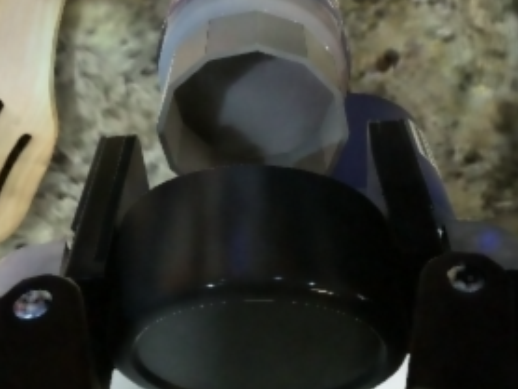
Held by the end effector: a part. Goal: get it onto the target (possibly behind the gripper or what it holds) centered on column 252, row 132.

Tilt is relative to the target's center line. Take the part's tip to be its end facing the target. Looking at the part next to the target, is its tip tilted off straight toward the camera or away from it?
Its tip is tilted off toward the camera.
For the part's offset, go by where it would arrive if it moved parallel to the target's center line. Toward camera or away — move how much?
2.3 mm toward the camera.
